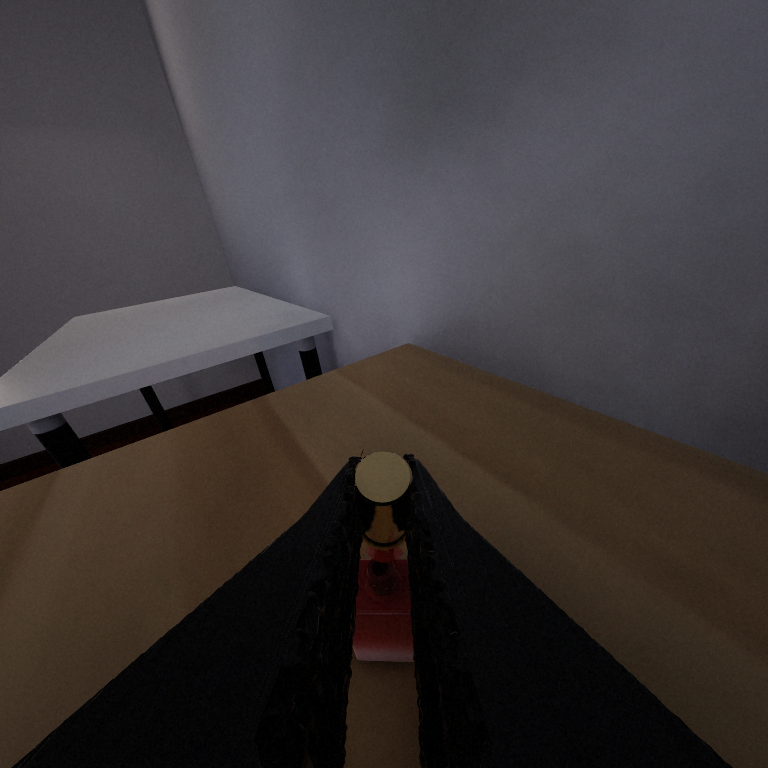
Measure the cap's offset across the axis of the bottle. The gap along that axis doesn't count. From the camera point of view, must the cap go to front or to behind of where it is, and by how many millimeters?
To behind, 1 mm
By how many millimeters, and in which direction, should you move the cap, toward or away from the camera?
1 mm away from the camera
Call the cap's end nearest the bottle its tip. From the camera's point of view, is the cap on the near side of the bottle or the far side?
The near side.
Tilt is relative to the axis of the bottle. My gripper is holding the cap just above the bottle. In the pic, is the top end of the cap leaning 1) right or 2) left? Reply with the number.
1
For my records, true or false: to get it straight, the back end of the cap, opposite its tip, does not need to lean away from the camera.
False
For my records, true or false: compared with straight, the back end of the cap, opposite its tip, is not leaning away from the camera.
True
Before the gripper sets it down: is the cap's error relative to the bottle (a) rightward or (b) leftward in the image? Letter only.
a
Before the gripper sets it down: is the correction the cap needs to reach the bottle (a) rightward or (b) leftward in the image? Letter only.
b
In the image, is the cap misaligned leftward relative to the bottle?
No
